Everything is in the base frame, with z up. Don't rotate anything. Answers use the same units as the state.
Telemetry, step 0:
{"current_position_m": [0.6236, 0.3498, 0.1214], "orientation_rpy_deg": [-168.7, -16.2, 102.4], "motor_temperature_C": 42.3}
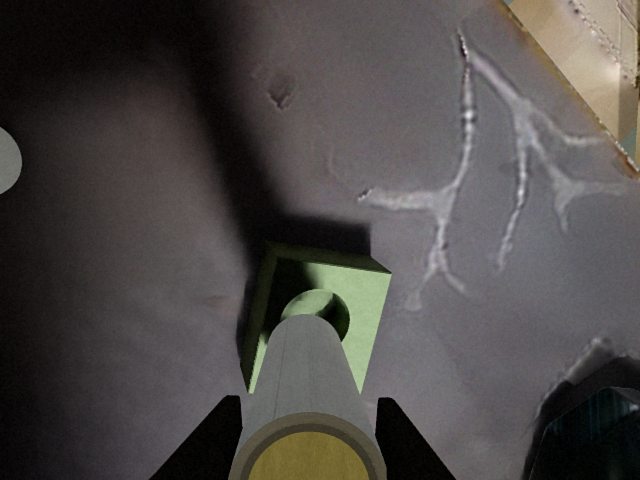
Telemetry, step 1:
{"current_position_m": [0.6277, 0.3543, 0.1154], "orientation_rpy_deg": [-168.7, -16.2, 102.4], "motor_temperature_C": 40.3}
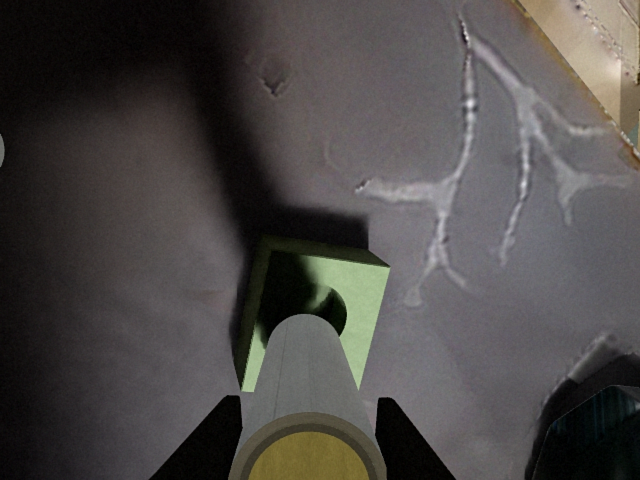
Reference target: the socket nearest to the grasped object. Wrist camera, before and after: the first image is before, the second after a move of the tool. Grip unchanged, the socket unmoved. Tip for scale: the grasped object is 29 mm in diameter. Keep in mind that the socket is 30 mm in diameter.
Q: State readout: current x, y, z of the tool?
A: [0.6277, 0.3543, 0.1154]
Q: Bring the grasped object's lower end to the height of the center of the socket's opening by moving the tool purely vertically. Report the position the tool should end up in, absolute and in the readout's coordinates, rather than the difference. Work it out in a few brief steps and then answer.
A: Now at [0.6277, 0.3543, 0.1154]
Move by [0.0000, 0.0000, -0.0050]
x: 0.6277 + 0.0000 = 0.6277
y: 0.3543 + 0.0000 = 0.3543
z: 0.1154 - 0.0050 = 0.1104
So: [0.6277, 0.3543, 0.1104]
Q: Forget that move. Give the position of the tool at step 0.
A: [0.6236, 0.3498, 0.1214]
